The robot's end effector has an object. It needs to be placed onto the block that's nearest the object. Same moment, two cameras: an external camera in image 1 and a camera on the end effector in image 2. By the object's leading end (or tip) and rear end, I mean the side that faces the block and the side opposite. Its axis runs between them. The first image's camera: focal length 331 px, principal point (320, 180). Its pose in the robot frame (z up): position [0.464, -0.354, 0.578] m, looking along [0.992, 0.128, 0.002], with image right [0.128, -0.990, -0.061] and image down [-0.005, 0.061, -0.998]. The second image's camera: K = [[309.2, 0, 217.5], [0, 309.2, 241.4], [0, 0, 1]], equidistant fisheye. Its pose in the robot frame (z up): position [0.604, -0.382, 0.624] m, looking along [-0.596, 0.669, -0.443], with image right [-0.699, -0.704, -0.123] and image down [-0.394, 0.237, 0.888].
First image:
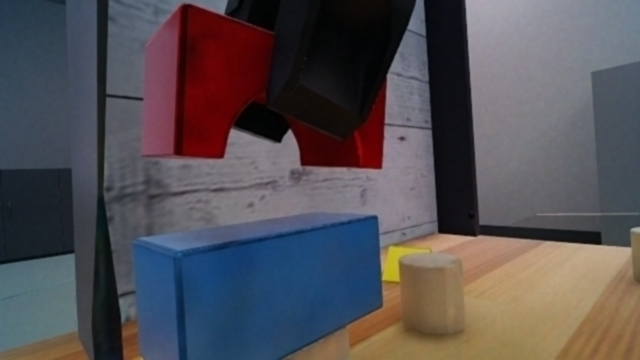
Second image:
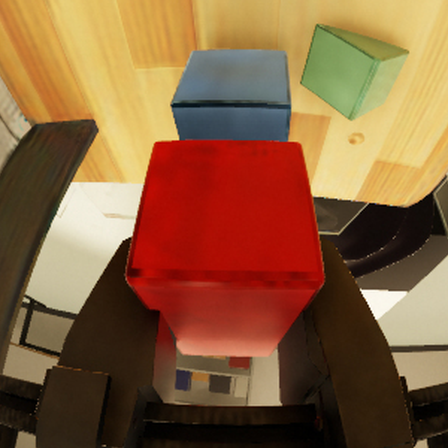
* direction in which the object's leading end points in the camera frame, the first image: [-0.05, 1.00, 0.02]
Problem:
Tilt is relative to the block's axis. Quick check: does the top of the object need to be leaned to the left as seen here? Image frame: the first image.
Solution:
Yes.
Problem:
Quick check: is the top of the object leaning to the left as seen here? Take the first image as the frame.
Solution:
No.
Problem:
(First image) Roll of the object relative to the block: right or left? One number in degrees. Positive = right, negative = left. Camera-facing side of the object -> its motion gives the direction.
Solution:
-3
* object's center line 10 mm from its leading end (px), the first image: (274, 127)
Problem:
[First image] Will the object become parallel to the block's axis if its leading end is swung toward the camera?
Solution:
yes
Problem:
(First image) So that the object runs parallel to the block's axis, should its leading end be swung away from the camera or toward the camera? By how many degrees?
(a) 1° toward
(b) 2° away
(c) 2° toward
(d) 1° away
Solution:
c
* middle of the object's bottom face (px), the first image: (273, 163)
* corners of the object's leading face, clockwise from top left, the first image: (140, 156), (175, 156), (384, 169), (322, 167)
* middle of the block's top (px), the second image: (235, 183)
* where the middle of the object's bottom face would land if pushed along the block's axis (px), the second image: (234, 177)
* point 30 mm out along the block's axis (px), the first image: (262, 115)
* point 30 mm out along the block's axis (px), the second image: (224, 276)
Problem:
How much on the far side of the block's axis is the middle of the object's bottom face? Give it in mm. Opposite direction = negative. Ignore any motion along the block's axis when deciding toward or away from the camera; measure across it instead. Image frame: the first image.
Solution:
1.7
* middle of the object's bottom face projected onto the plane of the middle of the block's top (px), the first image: (276, 223)
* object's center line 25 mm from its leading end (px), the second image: (226, 317)
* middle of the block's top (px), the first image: (269, 224)
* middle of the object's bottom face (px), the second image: (228, 226)
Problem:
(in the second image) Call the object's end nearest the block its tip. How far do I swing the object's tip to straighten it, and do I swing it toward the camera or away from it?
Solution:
4°, toward the camera
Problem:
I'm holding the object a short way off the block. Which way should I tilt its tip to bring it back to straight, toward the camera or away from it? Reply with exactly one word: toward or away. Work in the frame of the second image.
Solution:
toward
